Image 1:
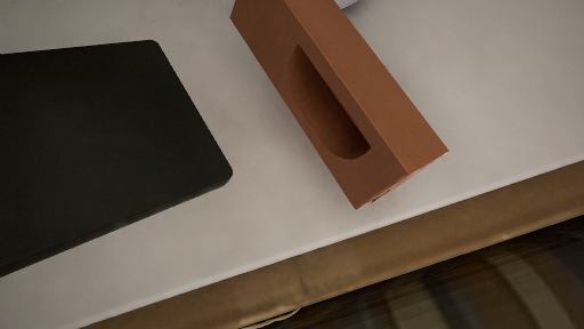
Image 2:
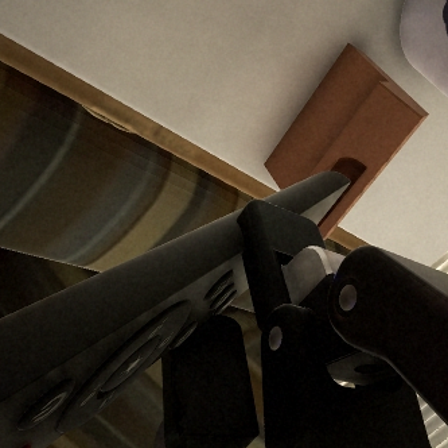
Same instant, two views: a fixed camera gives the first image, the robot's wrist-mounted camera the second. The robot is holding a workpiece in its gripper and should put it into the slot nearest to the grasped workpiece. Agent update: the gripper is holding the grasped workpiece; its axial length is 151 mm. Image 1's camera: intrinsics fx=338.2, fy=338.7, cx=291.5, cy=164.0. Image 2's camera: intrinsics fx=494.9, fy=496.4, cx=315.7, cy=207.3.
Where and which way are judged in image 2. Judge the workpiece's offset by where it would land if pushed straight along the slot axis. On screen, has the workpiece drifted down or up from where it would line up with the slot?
Up
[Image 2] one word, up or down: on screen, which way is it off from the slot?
up
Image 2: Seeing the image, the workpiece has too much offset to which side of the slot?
The right
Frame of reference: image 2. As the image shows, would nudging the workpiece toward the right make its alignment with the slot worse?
Yes
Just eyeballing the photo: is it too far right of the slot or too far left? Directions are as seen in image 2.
It's too far right.
